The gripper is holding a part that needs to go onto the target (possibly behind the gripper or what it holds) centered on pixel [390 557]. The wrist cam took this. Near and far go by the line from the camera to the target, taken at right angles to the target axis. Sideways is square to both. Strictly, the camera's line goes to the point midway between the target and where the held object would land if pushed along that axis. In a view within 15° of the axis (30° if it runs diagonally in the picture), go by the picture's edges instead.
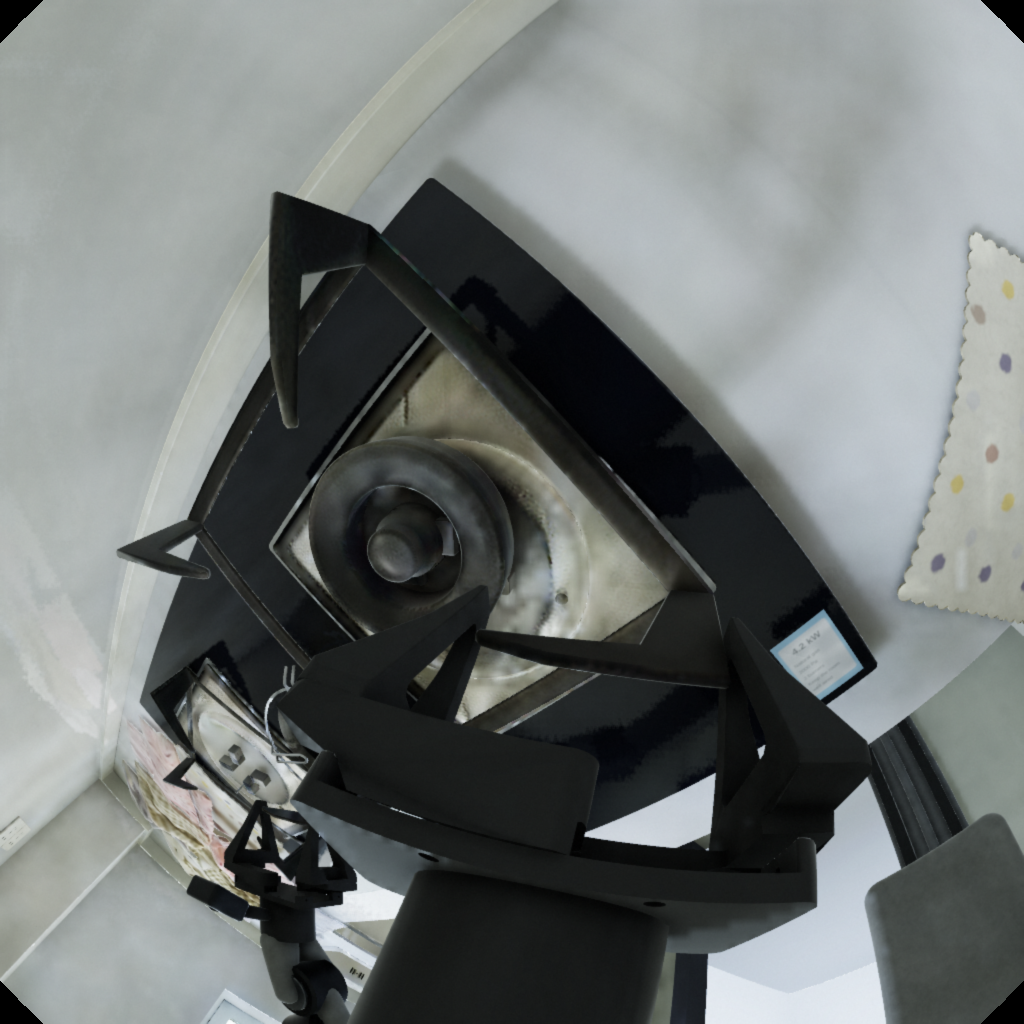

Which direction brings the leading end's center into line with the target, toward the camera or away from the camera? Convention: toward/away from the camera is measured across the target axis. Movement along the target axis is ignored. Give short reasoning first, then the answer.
Leading end at [378, 555], target at [390, 557]
Gap along the axis ≈ 26.3 mm
Pushed straight on, it lands at [401, 537]
Its miss has a component of 21.7 px toward the camera
Scale that way ≈ 1.49 px/mm
Offset = 21.7 / 1.49 = 14.6 mm
=> away
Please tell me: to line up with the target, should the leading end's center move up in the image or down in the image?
down
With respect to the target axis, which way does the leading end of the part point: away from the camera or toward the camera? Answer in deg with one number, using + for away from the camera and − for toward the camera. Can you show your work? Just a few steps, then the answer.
If it were straight, the part would be seen about 38° from end-on
It's seen about 39° from end-on
Its rear end leans 39 - 38 = 1° away from the camera, so its leading end points toward the camera
=> -1
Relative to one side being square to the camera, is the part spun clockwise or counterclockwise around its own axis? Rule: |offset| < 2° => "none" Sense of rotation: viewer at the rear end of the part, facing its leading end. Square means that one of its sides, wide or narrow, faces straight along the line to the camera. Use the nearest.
counterclockwise
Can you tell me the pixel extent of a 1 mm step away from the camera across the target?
1.4
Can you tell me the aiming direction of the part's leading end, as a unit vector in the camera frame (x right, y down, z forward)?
[0.28, -0.30, 0.91]
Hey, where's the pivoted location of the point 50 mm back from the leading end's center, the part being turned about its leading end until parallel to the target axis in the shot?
[319, 600]
